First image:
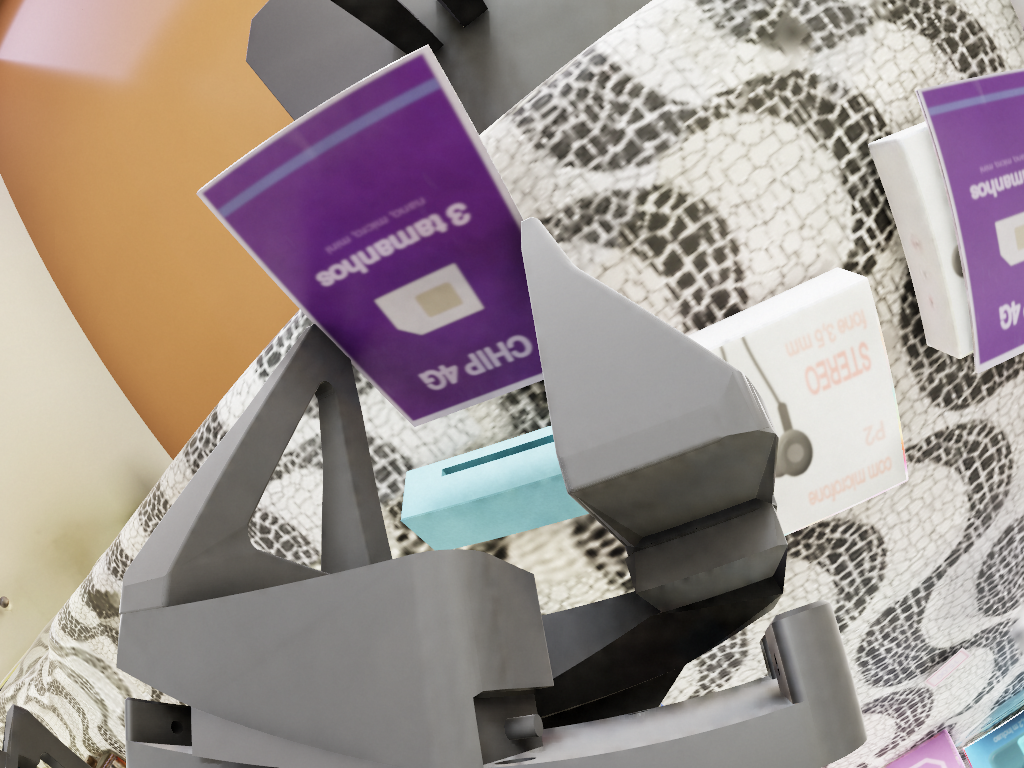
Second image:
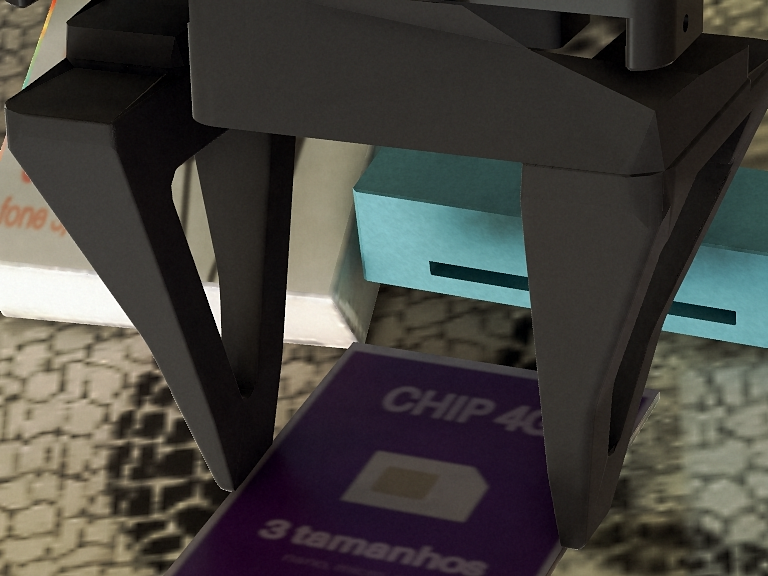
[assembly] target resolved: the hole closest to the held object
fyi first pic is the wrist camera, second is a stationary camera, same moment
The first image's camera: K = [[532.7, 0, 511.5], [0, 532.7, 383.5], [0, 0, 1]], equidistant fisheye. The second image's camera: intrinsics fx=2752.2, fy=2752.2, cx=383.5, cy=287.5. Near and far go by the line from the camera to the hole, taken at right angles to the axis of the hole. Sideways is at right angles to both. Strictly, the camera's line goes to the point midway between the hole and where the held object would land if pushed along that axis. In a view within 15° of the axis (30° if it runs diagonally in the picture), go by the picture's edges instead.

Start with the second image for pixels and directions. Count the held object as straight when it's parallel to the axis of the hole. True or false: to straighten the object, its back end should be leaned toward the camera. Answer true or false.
false
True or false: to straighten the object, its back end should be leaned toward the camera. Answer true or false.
false
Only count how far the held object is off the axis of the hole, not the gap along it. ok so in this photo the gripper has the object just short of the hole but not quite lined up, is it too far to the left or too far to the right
too far to the left
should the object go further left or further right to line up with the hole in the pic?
further right
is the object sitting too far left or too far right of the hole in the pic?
too far left
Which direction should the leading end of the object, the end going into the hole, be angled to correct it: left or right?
left
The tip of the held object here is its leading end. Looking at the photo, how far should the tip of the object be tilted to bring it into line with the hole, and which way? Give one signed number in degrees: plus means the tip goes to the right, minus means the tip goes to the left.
-3°
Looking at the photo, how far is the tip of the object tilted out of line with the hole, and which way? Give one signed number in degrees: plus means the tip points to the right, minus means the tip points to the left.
3°
